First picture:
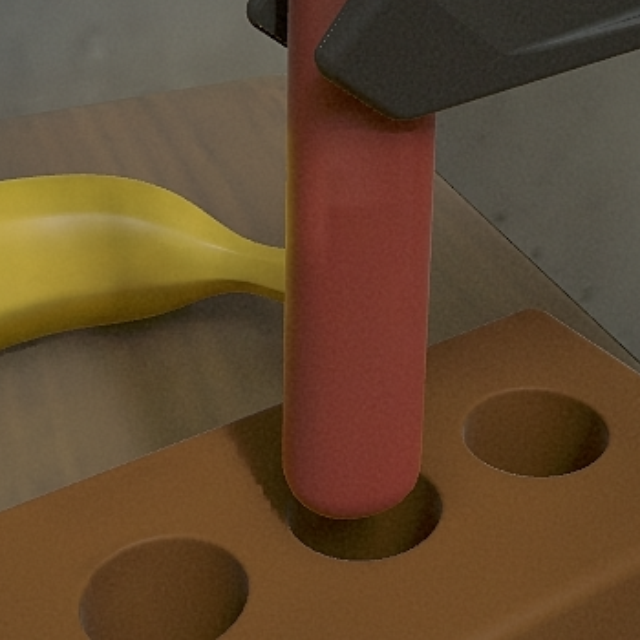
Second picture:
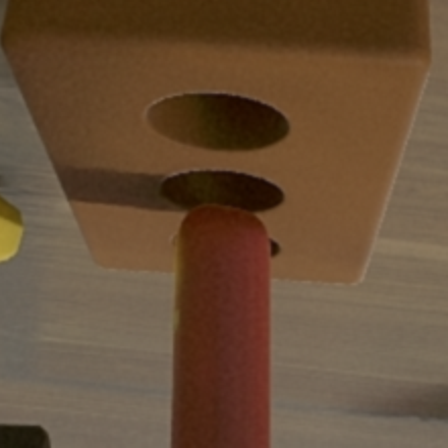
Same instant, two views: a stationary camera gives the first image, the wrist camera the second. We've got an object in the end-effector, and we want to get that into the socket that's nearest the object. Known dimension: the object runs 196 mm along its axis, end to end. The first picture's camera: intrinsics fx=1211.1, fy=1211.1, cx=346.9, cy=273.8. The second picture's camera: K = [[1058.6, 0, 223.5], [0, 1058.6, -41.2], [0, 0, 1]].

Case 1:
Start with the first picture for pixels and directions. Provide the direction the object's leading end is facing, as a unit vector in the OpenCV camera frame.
[0.00, 0.89, 0.45]
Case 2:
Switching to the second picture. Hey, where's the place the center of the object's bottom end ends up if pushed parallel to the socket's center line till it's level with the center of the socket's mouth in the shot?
(223, 197)
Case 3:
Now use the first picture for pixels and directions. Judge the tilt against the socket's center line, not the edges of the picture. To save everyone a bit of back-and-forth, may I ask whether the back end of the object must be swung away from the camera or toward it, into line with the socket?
Toward
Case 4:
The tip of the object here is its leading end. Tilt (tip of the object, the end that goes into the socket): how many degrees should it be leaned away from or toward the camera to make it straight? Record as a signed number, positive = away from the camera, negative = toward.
3°
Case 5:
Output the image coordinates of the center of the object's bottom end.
(350, 499)
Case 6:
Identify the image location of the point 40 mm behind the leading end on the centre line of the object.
(350, 209)
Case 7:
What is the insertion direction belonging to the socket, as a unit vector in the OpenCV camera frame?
[0.04, 0.87, 0.49]
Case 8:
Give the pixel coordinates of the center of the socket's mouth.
(363, 505)
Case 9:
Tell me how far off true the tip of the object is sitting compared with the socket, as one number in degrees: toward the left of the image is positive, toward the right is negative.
2°
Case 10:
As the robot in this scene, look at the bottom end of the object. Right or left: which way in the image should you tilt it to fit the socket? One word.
right
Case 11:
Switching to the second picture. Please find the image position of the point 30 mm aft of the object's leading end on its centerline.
(204, 406)
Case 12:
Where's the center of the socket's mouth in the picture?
(221, 193)
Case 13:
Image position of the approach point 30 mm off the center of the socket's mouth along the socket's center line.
(207, 389)
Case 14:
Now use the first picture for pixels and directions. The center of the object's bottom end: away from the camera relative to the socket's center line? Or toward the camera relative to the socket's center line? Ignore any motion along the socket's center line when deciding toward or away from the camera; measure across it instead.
toward
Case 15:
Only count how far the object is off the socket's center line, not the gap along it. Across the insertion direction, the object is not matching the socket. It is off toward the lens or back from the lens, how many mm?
Toward the lens, 1.4 mm.
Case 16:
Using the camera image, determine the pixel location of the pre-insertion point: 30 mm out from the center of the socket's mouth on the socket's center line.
(354, 305)
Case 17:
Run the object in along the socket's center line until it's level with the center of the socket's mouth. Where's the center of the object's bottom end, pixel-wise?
(350, 513)
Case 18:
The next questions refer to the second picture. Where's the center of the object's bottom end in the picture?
(223, 211)
